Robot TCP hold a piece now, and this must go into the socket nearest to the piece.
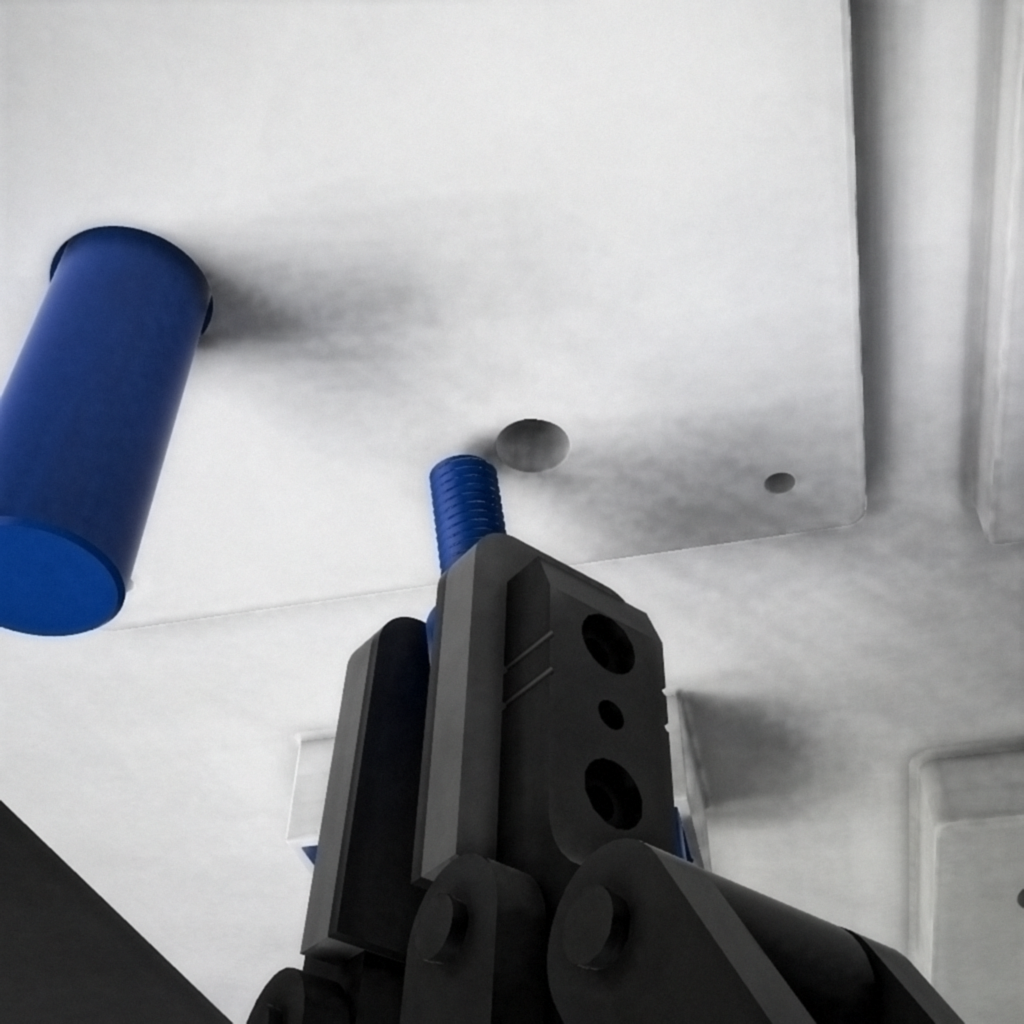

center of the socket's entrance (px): (532, 446)
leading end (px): (462, 474)
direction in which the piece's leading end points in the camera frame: [-0.13, -0.80, 0.59]
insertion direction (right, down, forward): [0.01, -0.73, 0.68]
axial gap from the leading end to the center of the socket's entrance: 4.7 mm
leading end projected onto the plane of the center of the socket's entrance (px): (464, 446)
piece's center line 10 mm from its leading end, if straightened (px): (459, 536)
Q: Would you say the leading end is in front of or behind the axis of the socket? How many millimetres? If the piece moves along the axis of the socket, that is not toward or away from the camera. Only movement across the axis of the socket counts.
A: behind, 0.3 mm
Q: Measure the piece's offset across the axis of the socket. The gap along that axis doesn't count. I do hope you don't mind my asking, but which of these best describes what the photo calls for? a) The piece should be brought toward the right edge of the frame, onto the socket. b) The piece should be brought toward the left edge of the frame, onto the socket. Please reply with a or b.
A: a
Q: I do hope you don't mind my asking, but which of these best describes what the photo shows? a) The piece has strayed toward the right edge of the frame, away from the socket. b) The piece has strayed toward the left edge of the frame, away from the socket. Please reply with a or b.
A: b
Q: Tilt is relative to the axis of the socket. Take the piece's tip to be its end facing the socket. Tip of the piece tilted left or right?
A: Left
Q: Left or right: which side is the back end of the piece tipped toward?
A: Right
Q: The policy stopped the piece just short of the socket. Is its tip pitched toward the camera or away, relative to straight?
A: Its tip is pitched toward the camera.
